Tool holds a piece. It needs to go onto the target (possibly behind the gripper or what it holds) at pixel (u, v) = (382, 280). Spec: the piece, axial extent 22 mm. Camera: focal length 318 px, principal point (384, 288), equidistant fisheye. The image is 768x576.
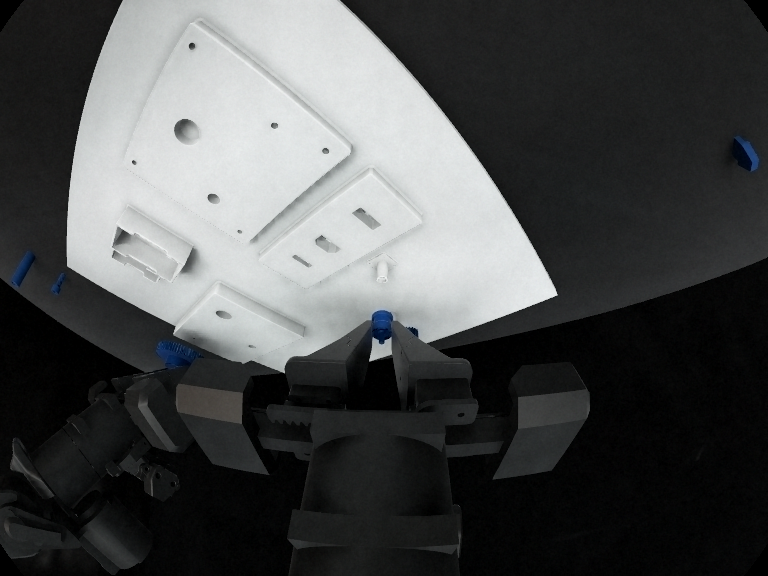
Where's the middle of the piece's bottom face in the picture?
(382, 317)
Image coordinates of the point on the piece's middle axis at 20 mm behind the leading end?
(381, 340)
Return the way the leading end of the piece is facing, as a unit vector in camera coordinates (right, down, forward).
[0.02, -0.67, 0.74]
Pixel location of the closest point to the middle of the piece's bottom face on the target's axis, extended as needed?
(381, 317)
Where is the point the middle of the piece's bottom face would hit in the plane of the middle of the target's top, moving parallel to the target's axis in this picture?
(383, 280)
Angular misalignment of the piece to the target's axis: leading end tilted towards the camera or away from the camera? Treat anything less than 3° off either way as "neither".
Away
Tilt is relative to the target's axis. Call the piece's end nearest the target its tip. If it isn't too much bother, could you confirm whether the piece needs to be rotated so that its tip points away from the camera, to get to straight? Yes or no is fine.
No
